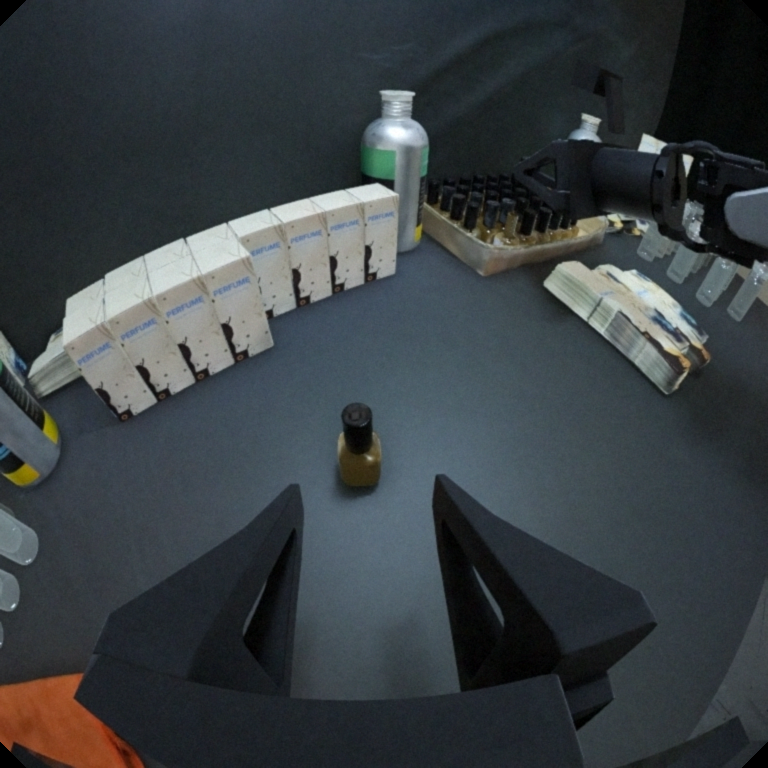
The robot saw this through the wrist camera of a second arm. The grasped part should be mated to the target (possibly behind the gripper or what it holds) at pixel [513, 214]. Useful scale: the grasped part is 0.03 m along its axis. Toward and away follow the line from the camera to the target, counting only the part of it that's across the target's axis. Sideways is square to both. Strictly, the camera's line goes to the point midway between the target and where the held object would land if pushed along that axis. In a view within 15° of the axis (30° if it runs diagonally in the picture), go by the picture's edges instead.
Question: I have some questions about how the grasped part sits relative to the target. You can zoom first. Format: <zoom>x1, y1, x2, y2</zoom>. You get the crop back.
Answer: <zoom>480, 160, 580, 260</zoom>
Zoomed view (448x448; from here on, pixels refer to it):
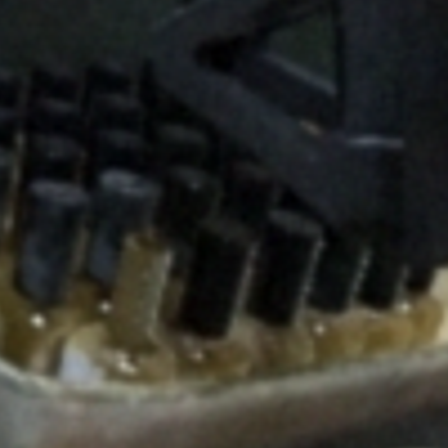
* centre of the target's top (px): x=148, y=244
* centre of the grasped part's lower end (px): x=193, y=107
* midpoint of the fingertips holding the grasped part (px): x=182, y=48
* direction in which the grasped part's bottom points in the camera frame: [-0.01, 0.60, 0.80]
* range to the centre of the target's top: 41.8 cm
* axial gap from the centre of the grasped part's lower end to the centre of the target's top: 39 mm
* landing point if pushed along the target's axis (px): x=159, y=252
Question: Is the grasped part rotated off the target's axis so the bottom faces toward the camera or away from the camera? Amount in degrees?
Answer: away, 2 degrees
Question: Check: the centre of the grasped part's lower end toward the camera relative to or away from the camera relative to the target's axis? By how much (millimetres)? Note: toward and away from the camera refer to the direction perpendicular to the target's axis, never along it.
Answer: Hard to tell from this view: probably between 15 mm toward and 1 mm toward. A closer look or another angle would help.
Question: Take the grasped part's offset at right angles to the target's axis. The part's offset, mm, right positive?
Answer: 3 mm
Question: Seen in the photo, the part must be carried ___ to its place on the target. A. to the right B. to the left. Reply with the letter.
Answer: B
